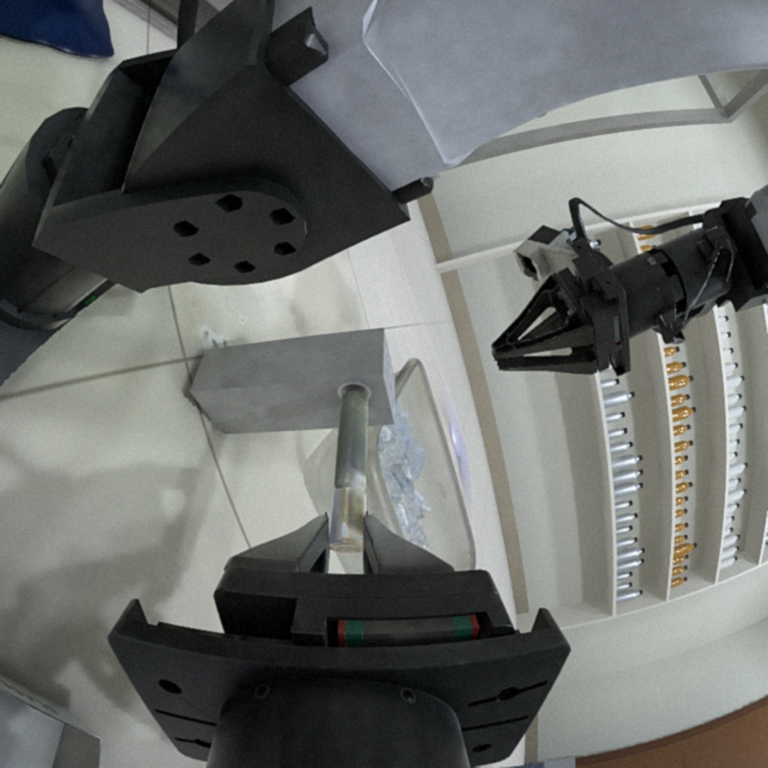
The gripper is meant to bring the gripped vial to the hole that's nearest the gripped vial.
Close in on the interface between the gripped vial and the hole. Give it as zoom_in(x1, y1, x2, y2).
zoom_in(290, 360, 420, 490)
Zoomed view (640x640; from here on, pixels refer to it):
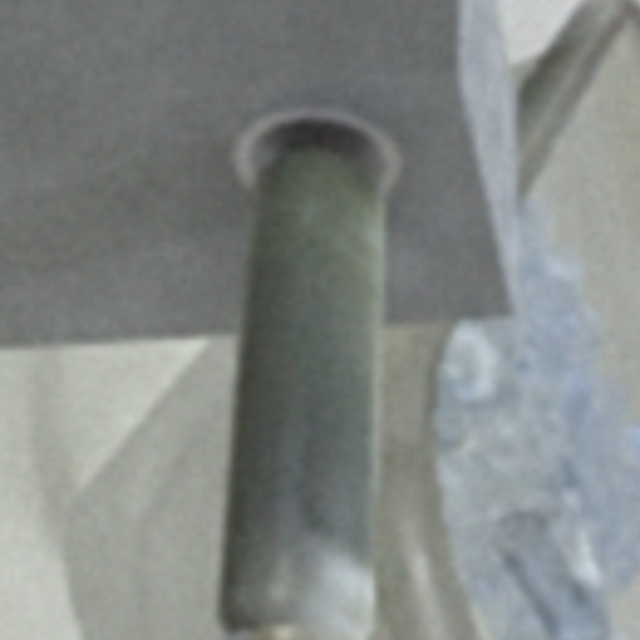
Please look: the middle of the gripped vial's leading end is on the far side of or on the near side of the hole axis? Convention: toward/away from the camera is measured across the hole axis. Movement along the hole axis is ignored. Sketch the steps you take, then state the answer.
Leading end at [317, 187], hole at [317, 162]
Gap along the axis ≈ 5.0 mm
Pushed straight in, it lands at [320, 151]
Its miss has a component of 11.3 px to the near side
Scale that way ≈ 5.57 px/mm
Offset = 11.3 / 5.57 = 2.0 mm
So: Near side
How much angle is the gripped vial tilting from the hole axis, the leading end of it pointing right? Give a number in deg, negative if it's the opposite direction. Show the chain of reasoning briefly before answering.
Leading end at [317, 187]
50 mm back along its center line: [295, 602]
If it were straight, that would be at [288, 609]
The difference has a component of 6.2 px right
At about 10.67 px/mm, that's 6.2 / 10.67 = 0.6 mm
Its rear end leans asin(0.6 / 50) = 1° that way, so its leading end points left
So: -1
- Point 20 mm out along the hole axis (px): [306, 312]
